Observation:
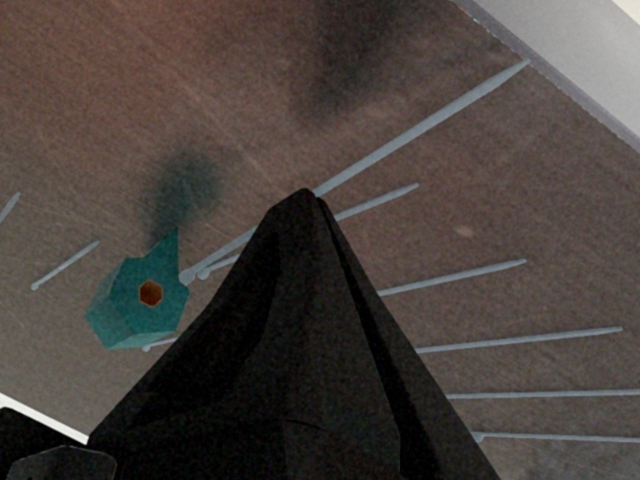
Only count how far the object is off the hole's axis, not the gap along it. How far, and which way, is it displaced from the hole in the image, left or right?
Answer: 2.6 mm right
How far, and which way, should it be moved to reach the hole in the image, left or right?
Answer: 2.6 mm left
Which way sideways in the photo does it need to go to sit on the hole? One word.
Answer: left
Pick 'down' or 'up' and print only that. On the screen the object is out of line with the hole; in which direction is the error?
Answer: down
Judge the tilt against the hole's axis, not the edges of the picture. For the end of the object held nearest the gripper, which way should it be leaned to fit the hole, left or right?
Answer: left
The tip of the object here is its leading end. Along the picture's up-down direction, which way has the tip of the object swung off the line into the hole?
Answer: Downward
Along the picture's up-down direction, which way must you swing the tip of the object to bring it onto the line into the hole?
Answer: Upward
